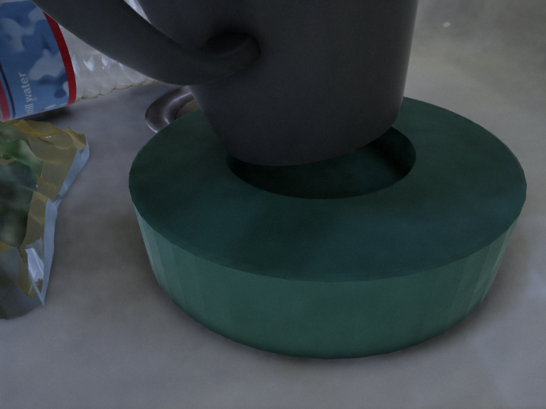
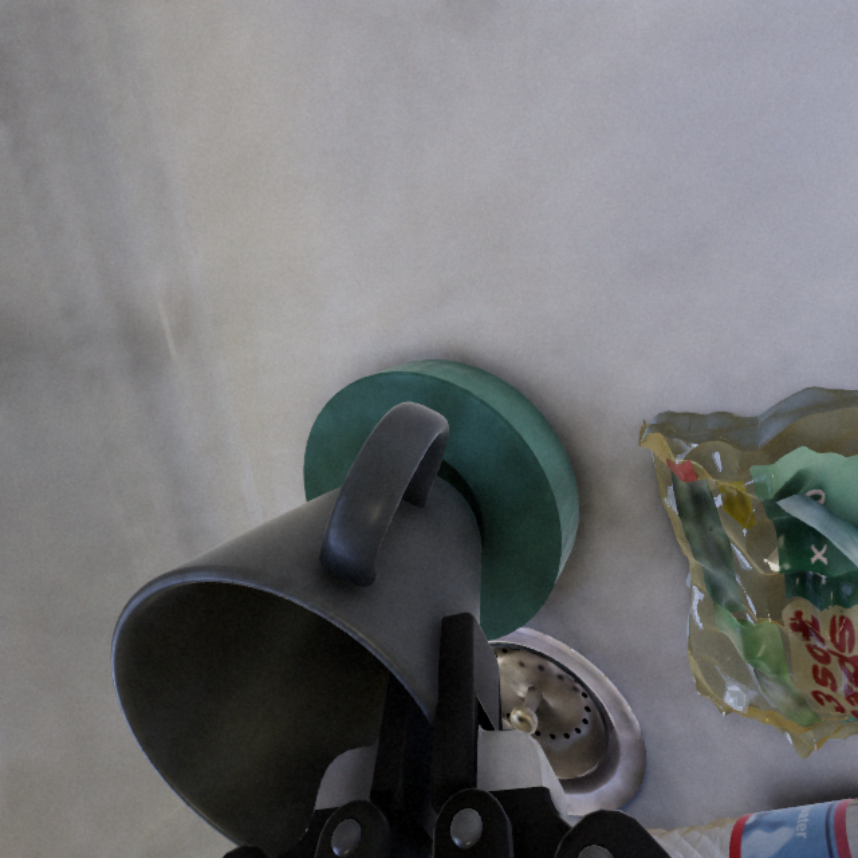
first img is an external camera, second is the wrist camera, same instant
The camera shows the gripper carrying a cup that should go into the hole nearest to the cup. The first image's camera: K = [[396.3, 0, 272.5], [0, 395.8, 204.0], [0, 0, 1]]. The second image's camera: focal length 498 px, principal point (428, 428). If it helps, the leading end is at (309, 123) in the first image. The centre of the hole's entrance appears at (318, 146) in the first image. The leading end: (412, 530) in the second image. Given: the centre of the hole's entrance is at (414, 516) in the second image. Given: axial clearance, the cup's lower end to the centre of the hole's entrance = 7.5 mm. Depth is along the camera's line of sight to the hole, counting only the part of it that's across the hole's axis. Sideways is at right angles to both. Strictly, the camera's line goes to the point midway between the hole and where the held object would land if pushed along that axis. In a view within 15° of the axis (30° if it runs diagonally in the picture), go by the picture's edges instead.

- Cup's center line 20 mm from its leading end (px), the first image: (297, 63)
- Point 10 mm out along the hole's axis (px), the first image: (318, 118)
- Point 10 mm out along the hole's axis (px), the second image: (402, 526)
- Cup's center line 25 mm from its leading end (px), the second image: (389, 564)
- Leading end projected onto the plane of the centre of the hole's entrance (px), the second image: (421, 522)
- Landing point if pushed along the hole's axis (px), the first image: (308, 144)
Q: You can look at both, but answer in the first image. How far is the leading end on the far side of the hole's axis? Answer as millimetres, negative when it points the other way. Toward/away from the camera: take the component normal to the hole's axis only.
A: 1.9
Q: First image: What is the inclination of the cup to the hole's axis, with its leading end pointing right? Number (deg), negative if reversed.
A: 11
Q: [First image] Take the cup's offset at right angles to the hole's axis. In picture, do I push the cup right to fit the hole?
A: Yes
